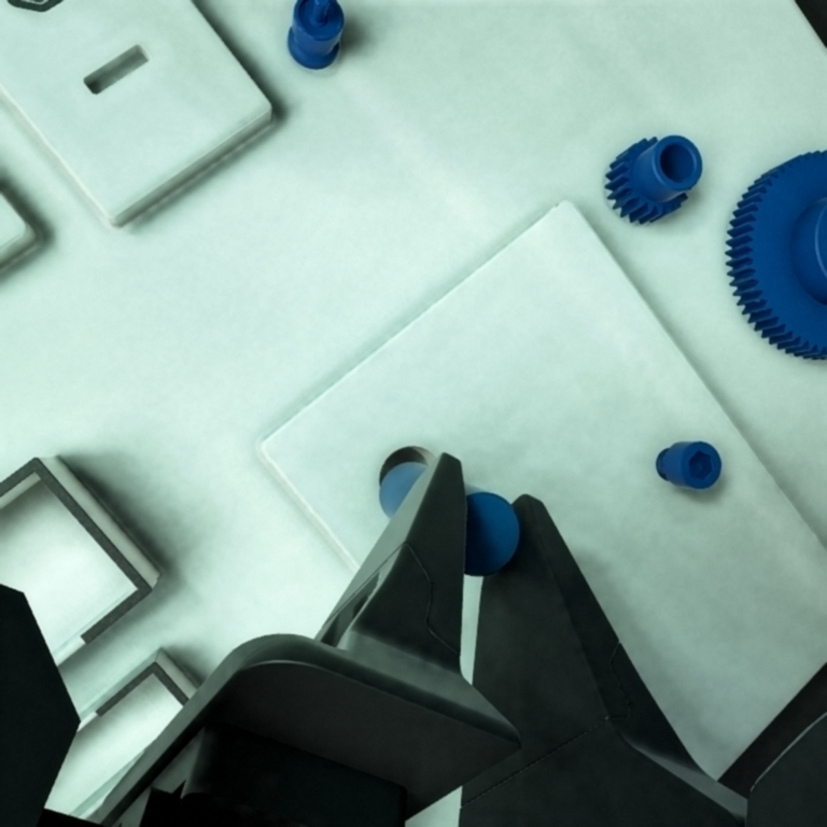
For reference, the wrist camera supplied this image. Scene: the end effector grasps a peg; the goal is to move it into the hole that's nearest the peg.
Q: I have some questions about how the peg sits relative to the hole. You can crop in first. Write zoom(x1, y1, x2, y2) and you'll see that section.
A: zoom(300, 420, 500, 620)
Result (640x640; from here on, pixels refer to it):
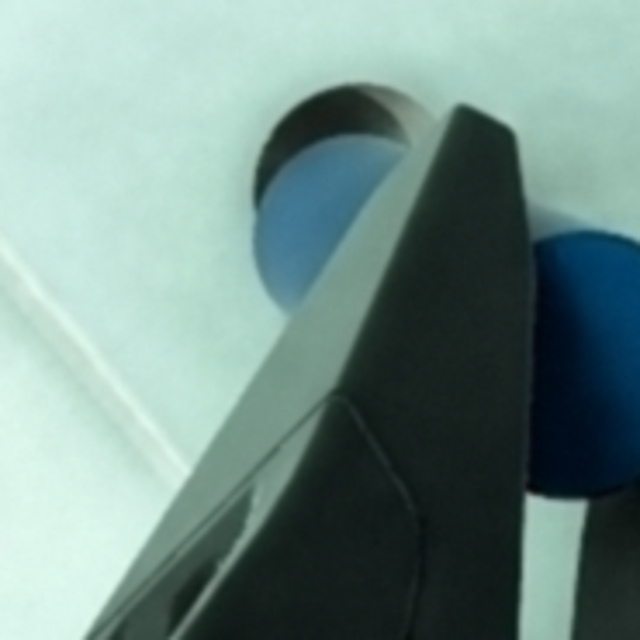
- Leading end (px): (351, 235)
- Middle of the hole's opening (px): (360, 191)
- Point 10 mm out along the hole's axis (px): (392, 197)
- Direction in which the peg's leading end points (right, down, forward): [-0.28, -0.05, 0.96]

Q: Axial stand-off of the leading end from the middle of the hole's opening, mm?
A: Unclear when looking along the axis: probably 0 to 10 mm. A side view would settle it.
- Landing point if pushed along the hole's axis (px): (338, 232)
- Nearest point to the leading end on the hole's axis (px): (374, 194)

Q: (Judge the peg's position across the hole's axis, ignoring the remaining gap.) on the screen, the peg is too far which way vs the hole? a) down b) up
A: a

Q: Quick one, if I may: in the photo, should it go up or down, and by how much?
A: Up, 3.2 mm

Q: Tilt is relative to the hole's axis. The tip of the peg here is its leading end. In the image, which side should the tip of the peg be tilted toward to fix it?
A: Right

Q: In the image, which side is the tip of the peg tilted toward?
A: Left

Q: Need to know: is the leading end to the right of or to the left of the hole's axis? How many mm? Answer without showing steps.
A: Left, 1.8 mm

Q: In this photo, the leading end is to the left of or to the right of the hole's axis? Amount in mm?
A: Left, 1.8 mm

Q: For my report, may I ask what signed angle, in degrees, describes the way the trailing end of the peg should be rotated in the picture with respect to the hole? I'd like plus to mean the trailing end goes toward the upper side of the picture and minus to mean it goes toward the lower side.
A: +5.3°

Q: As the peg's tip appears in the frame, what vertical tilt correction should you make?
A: Tip tilted down
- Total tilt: 5.9°
